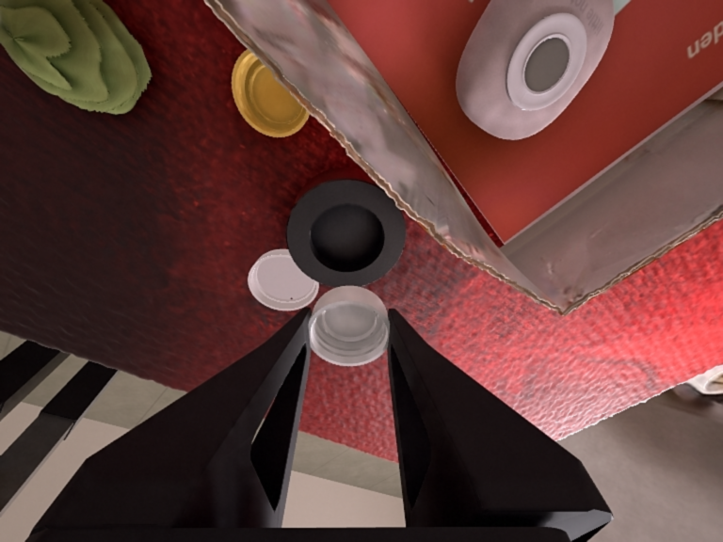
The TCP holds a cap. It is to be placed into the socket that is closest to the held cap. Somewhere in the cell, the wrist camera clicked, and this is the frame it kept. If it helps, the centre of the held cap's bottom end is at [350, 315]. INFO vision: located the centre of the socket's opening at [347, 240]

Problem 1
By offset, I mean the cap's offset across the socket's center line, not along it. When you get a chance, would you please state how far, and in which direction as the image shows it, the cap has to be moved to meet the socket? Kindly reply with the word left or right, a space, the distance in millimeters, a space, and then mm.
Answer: right 1.8 mm

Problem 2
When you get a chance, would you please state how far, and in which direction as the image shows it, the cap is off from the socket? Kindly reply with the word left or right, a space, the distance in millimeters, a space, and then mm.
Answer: left 1.8 mm

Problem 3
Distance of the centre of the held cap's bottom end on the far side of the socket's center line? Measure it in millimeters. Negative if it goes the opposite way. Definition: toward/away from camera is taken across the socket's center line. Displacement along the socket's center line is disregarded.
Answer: +22.3

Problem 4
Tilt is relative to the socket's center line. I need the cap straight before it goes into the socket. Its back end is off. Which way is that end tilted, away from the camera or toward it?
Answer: Toward the camera.

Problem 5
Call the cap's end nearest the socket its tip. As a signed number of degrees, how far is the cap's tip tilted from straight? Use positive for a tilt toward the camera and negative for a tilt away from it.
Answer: -5°

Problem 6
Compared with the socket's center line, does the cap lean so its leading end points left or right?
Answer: Right

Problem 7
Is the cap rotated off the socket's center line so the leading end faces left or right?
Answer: Right

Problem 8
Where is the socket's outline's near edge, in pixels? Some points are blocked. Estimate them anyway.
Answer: [344, 203]

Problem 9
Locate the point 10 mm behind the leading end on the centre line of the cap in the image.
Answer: [349, 330]

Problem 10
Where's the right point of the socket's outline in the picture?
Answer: [384, 237]

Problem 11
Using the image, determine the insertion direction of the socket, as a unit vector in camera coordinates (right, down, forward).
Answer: [-0.09, -0.54, 0.84]

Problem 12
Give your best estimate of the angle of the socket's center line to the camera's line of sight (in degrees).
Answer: 26

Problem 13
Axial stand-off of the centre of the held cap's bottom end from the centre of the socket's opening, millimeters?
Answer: 31.7 mm

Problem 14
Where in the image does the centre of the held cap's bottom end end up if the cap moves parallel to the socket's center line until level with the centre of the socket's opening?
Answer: [347, 276]

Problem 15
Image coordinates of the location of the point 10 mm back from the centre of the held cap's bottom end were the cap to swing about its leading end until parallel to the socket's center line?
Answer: [351, 331]

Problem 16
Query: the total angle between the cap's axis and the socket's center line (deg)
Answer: 7
